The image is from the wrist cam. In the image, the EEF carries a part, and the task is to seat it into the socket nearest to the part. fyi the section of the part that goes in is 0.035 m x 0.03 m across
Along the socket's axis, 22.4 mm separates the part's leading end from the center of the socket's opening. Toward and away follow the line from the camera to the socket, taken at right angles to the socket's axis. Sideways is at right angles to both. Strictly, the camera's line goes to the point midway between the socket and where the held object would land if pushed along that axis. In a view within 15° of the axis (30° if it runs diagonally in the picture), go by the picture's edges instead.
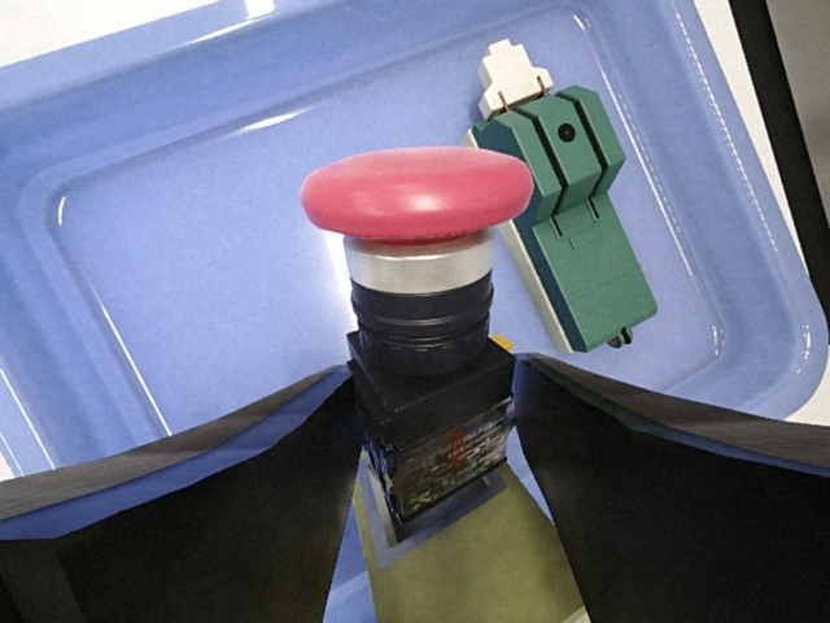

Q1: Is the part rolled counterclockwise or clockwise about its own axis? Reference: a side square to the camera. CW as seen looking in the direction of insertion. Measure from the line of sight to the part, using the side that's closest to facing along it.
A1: counterclockwise
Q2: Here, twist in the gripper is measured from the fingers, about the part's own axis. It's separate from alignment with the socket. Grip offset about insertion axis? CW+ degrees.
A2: -28.8°
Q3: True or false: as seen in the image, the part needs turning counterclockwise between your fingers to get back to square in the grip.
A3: False
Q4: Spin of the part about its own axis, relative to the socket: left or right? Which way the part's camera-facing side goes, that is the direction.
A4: right
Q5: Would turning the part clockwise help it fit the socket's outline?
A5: Yes.
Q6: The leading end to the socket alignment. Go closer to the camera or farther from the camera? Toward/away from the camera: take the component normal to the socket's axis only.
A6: farther
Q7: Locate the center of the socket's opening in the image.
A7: (422, 473)
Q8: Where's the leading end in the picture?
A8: (429, 448)
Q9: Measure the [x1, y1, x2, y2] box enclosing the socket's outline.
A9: [366, 416, 491, 549]
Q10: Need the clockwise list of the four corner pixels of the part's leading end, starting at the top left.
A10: (360, 436), (448, 395), (507, 462), (402, 527)
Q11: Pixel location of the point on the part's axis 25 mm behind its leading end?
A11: (426, 387)
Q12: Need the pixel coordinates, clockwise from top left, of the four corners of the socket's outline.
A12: (366, 464), (447, 416), (491, 484), (389, 549)
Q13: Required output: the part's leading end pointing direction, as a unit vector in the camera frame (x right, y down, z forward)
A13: [0.06, 0.86, 0.51]
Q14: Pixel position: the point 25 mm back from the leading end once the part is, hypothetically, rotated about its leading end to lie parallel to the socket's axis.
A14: (400, 392)
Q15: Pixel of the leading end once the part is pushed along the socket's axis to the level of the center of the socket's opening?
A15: (450, 487)
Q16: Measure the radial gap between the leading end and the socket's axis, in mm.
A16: 12
